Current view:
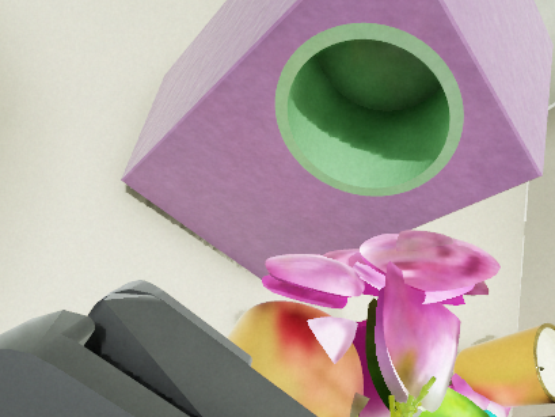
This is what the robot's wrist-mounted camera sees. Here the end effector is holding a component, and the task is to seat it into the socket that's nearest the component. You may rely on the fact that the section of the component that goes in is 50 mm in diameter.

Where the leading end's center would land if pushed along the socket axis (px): (341, 193)
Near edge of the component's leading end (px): (317, 304)
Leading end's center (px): (303, 352)
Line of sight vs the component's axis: 52 degrees
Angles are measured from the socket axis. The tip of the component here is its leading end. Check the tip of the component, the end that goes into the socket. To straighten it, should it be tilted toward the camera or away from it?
Toward the camera
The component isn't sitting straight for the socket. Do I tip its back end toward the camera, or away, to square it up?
Away
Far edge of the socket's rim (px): (351, 185)
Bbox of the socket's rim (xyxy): [287, 39, 449, 187]
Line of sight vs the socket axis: 41 degrees
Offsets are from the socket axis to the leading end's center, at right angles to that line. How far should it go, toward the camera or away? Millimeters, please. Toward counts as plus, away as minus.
+31 mm
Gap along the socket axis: 66 mm
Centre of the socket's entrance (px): (366, 125)
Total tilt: 17 degrees
